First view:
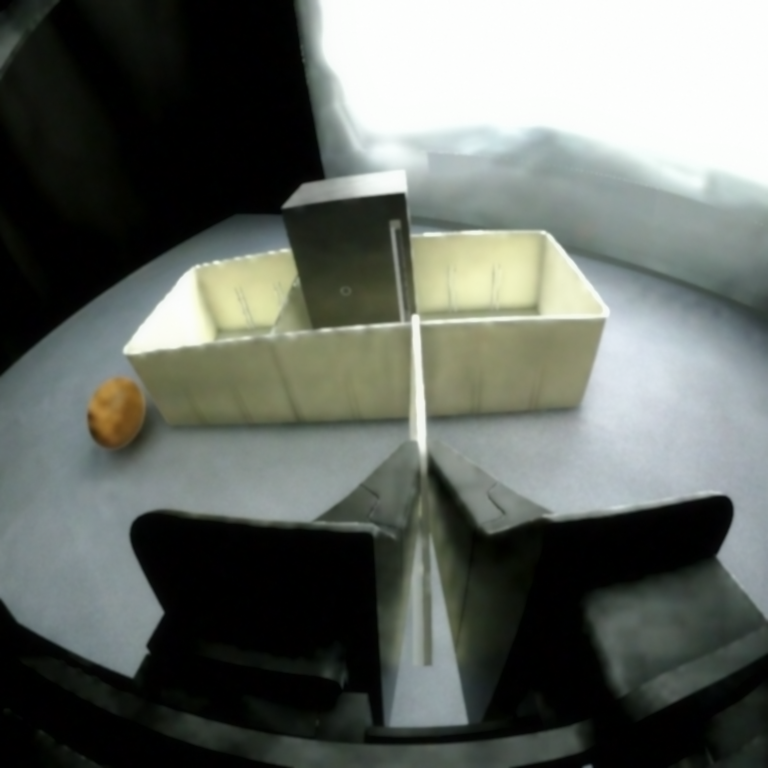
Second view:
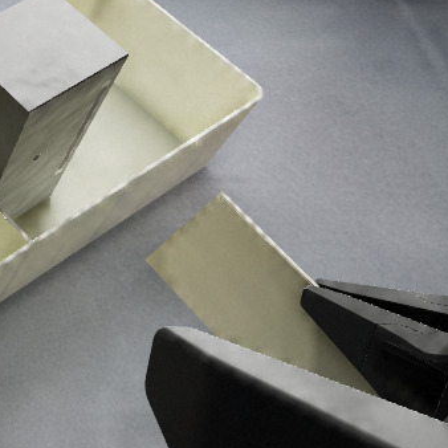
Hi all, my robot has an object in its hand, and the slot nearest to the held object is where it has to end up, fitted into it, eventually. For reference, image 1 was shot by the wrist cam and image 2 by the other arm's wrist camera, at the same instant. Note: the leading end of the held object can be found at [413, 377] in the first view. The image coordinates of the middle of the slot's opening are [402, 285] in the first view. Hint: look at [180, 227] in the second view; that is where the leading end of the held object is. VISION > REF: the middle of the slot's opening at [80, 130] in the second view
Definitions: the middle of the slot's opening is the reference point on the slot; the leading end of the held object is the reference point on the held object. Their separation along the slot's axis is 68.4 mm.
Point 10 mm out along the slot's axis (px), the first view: [402, 294]
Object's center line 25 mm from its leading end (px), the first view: [415, 424]
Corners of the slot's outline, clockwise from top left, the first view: [390, 227], [400, 227], [411, 335], [403, 335]
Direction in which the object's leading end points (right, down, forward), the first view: [0.02, -0.75, 0.67]
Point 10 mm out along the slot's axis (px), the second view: [94, 143]
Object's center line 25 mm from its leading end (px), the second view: [218, 266]
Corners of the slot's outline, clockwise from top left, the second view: [101, 88], [108, 84], [62, 167], [56, 171]
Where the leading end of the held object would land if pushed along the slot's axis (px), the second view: [81, 135]
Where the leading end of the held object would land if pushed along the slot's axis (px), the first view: [410, 295]
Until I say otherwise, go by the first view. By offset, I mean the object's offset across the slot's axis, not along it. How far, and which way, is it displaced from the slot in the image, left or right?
4.5 mm right
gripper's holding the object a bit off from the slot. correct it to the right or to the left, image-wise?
to the left
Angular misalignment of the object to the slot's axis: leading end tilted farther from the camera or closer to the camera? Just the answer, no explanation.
Closer
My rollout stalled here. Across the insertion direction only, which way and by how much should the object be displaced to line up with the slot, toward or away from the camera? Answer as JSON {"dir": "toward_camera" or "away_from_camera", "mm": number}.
{"dir": "toward_camera", "mm": 6.8}
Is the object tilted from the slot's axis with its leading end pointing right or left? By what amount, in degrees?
1 degree left
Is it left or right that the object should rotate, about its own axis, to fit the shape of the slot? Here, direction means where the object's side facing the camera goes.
Left
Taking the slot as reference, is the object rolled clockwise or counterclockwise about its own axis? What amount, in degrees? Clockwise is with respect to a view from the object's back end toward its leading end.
5 degrees clockwise
